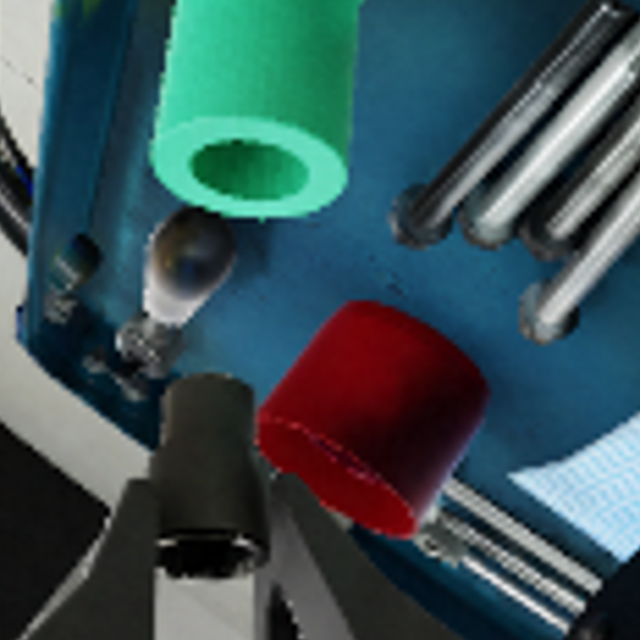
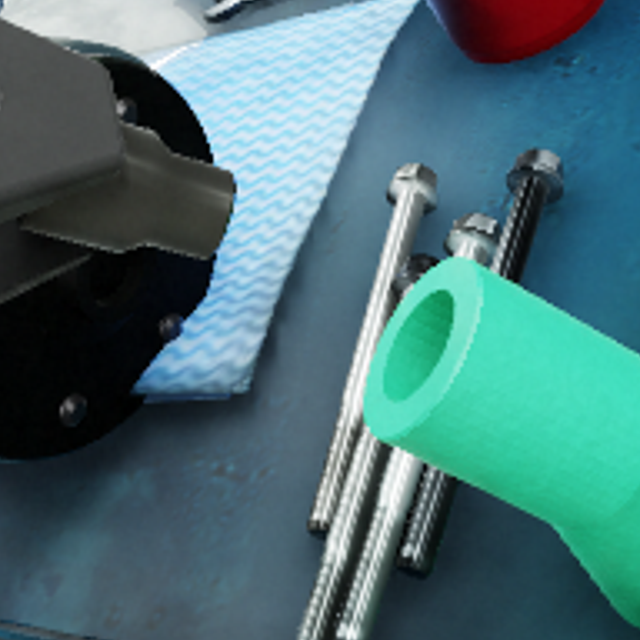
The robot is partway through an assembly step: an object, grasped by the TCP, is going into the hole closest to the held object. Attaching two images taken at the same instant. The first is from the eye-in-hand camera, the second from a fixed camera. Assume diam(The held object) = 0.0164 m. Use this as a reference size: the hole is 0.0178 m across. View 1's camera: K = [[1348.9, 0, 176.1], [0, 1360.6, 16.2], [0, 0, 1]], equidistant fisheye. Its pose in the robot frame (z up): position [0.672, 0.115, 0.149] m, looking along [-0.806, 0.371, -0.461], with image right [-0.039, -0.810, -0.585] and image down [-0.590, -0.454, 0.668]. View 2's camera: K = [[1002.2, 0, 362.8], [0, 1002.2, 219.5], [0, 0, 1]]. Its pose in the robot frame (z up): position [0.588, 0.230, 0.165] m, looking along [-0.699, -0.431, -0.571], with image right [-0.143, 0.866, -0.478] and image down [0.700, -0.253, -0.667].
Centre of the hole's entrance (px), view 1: [248, 171]
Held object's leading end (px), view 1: [210, 394]
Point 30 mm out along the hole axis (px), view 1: [226, 361]
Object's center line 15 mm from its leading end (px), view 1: [207, 490]
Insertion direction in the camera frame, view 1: [0.13, -0.80, 0.58]
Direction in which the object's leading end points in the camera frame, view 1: [0.04, -0.67, 0.74]
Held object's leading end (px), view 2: [221, 215]
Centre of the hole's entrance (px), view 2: [417, 344]
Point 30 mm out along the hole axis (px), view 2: [236, 249]
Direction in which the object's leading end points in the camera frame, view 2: [0.89, 0.26, 0.37]
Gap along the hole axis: 34.0 mm
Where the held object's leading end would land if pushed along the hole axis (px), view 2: [426, 325]
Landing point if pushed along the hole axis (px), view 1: [237, 179]
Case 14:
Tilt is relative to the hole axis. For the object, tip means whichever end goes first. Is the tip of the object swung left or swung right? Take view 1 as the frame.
It's swung left.
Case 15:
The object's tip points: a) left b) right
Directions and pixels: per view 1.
a
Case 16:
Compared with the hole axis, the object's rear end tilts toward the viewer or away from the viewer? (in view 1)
Toward
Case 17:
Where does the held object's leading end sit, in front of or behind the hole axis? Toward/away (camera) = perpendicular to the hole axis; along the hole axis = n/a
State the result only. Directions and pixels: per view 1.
Behind
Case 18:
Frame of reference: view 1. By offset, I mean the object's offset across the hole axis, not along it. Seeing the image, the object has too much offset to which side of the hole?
The left
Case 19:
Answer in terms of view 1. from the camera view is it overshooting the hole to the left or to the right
to the left
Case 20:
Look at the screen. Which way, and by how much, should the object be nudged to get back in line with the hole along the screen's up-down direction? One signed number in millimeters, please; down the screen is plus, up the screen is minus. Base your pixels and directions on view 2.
+3.0 mm
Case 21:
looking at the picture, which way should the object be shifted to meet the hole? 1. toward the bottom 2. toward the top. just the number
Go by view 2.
1
